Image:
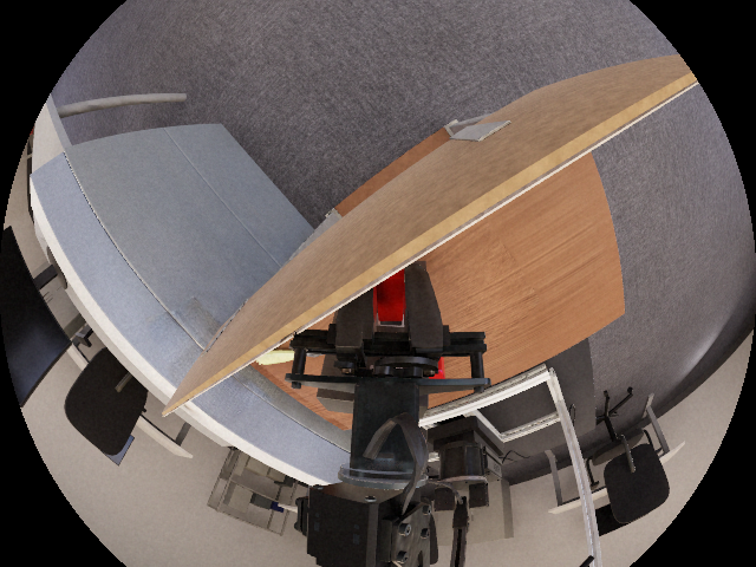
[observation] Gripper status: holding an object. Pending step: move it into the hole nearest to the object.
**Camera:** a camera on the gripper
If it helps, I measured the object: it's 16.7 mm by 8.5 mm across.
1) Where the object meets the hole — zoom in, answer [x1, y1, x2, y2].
[310, 260, 430, 380]
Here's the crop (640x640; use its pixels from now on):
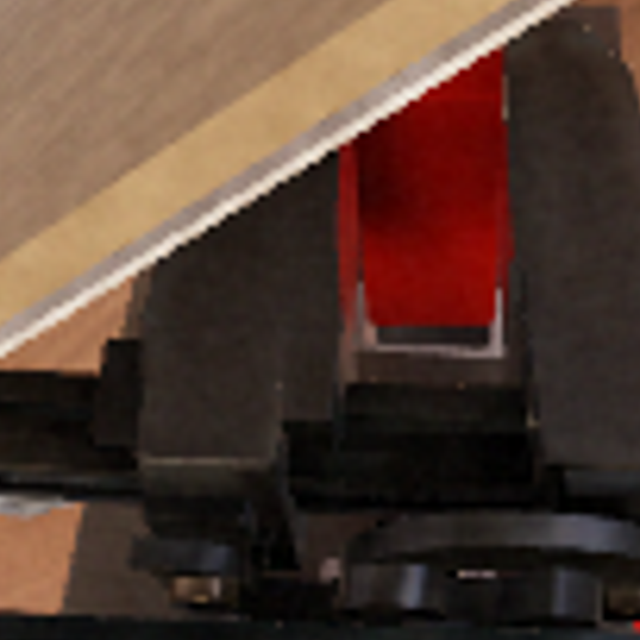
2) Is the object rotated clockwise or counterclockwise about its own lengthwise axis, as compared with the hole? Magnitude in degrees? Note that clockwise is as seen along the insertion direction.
counterclockwise, 3°
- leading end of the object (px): [431, 299]
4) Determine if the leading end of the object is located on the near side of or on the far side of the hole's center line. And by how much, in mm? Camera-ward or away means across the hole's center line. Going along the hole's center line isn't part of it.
near side, 4.2 mm
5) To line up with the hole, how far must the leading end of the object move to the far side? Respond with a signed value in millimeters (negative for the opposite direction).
4.2
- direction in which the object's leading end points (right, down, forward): [0.05, 0.60, 0.80]
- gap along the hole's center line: 11.0 mm
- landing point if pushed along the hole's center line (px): [431, 344]
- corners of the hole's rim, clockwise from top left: [370, 288], [494, 294], [491, 349], [364, 343]
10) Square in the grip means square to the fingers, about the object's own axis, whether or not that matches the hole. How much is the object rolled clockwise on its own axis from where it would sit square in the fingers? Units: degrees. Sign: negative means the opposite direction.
0
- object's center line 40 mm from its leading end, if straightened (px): [429, 91]
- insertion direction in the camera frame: [0.04, 0.66, 0.75]
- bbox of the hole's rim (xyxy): [364, 288, 494, 349]
